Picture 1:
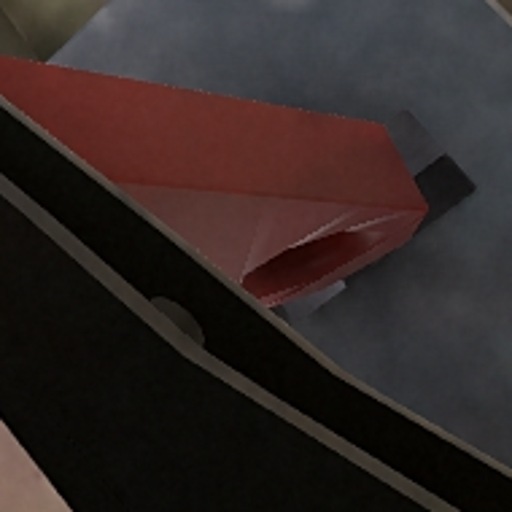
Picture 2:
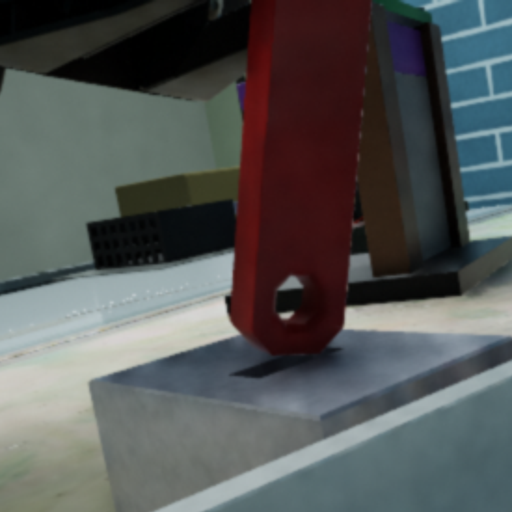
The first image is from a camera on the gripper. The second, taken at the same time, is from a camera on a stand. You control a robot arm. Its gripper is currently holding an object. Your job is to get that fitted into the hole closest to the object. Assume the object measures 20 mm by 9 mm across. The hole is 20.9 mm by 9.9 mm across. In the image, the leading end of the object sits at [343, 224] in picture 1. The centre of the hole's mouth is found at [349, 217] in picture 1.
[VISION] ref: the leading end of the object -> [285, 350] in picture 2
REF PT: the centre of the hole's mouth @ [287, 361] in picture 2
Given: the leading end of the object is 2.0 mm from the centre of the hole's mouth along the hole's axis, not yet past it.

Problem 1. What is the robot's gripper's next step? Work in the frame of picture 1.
Swing the object's tail end 2° up in the image and 14° toward the camera, pivoting on its leading end. Turn it 10° counterclockwise, as seen from its tail end. Move the object 0.7 mm up in the image. Then guide it straight in.
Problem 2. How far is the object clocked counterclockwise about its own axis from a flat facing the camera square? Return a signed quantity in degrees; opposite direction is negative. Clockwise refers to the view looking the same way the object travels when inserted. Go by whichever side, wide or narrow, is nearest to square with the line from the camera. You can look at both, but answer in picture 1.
33
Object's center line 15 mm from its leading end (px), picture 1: [248, 216]
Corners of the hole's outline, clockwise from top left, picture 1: [235, 243], [405, 107], [478, 188], [296, 323]
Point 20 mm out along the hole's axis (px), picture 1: [277, 205]
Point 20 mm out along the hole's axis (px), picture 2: [268, 257]
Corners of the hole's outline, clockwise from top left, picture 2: [227, 375], [312, 346], [344, 348], [259, 378]
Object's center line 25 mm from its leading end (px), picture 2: [295, 218]
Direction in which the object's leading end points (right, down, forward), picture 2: [-0.09, 0.99, 0.12]
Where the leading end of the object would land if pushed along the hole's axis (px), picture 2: [287, 360]
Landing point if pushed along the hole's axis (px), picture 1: [349, 225]
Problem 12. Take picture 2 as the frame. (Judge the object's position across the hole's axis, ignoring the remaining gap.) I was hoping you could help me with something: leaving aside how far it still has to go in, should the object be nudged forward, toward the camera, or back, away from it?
forward
